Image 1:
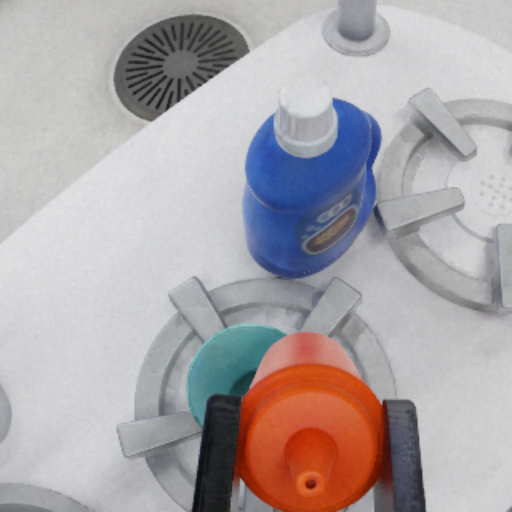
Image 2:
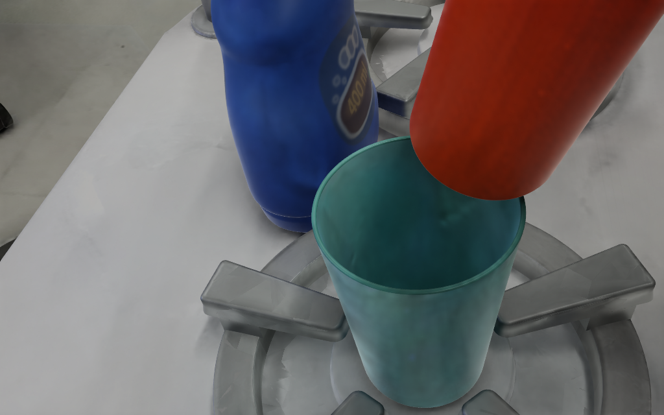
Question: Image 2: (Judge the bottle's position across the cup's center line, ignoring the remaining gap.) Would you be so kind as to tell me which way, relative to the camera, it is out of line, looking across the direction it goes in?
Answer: Away from the camera

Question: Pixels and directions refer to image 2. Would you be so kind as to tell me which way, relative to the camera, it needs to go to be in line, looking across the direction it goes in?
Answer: Toward the camera

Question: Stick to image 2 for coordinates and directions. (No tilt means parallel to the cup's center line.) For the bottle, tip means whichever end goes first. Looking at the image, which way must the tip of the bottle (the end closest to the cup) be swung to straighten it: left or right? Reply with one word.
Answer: right

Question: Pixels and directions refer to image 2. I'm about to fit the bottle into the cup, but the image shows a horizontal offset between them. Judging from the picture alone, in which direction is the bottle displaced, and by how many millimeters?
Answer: Right, 15.2 mm.

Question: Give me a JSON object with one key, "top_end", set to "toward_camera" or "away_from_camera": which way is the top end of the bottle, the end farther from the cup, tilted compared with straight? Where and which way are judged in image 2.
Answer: {"top_end": "toward_camera"}
